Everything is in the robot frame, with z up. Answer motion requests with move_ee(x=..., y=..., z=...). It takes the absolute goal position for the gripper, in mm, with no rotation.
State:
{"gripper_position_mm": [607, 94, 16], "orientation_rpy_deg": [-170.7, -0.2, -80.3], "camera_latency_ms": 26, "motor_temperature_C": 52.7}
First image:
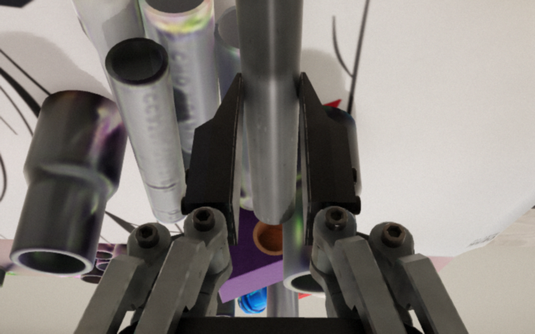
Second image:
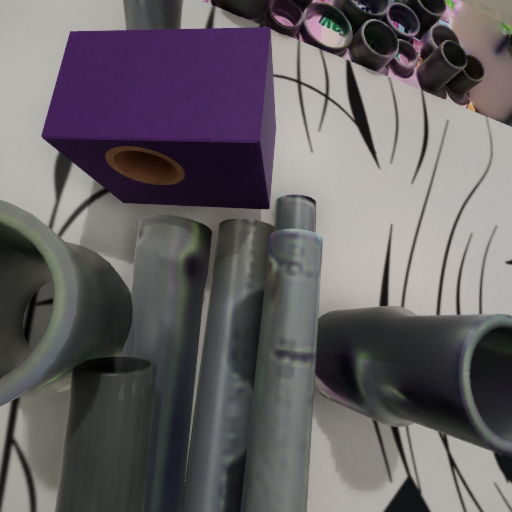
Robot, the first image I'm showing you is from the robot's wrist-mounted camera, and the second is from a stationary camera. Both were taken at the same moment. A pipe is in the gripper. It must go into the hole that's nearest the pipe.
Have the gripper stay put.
move_ee(x=607, y=94, z=16)

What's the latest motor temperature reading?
52.7 C
